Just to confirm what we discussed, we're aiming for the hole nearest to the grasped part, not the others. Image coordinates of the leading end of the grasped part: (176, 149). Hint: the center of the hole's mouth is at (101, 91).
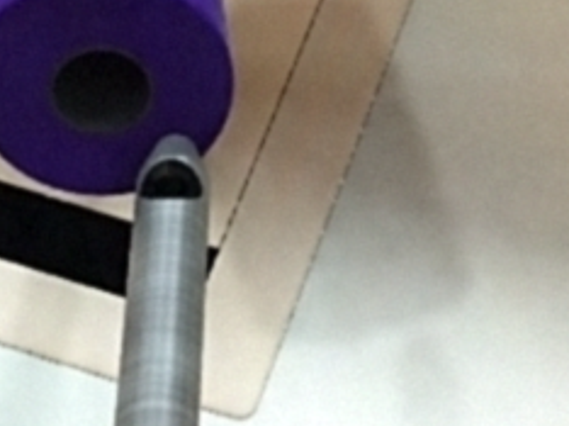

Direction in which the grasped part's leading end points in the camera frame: [0.00, -0.76, 0.65]
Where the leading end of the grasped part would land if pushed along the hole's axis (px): (173, 120)
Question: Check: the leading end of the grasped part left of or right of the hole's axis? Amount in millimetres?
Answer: Right, 7.7 mm
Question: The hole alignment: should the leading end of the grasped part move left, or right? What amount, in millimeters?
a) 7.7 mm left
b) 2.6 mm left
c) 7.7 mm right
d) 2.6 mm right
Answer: a
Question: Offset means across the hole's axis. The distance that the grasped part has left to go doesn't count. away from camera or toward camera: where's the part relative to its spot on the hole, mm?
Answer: away from camera, 4.3 mm
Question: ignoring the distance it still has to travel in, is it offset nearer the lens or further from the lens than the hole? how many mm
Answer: further from the lens, 4.3 mm
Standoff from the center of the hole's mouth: 5.4 mm
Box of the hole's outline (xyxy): [53, 50, 149, 131]
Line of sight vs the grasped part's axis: 38°
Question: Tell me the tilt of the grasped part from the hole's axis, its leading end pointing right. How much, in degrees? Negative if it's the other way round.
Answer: +6
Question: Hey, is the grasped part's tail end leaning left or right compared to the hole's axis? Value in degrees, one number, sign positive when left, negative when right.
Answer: +6
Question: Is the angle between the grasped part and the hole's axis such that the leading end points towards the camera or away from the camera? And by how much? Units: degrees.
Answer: 0°
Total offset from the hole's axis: 8.8 mm
